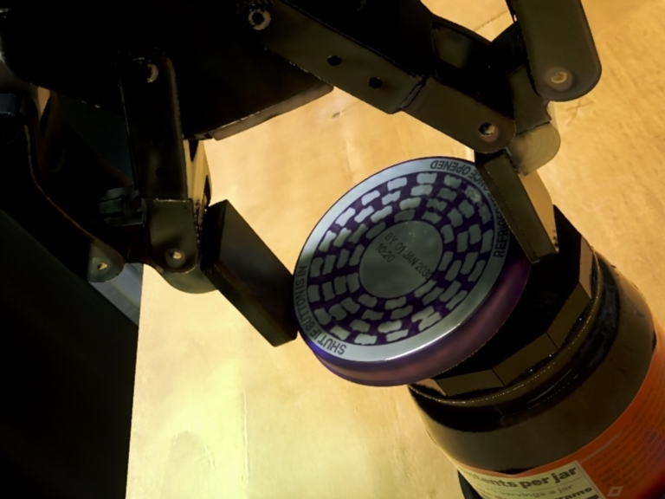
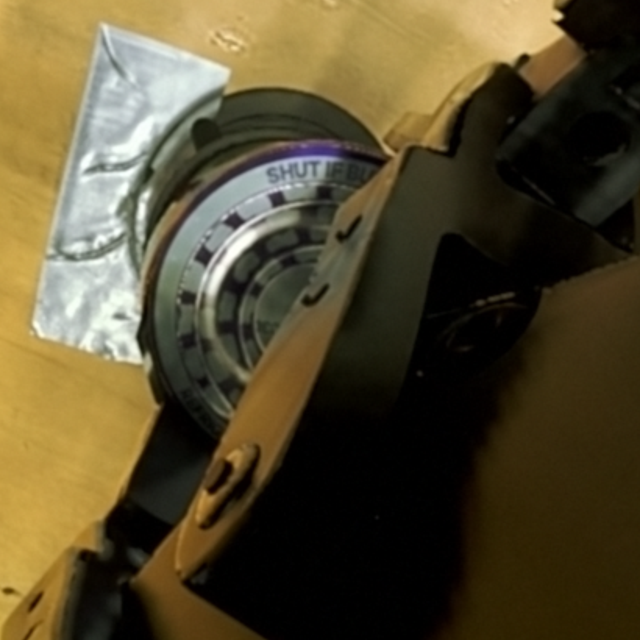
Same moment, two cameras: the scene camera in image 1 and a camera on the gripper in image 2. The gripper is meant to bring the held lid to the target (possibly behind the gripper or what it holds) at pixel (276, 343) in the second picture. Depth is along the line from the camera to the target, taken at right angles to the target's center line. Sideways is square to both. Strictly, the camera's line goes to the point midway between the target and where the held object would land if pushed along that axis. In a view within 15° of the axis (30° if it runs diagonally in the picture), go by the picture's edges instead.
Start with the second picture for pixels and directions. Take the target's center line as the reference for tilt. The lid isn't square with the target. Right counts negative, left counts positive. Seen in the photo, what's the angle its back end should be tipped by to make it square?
-7°
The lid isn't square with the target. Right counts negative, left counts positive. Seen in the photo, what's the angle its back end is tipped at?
7°
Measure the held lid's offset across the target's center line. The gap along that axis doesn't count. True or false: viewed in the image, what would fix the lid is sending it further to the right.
False
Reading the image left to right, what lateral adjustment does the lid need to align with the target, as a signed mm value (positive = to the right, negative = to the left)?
-9.8 mm
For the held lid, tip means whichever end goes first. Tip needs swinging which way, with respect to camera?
Toward the camera.
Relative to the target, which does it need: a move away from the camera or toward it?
away
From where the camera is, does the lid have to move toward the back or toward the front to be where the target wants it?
back
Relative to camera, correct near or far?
Far
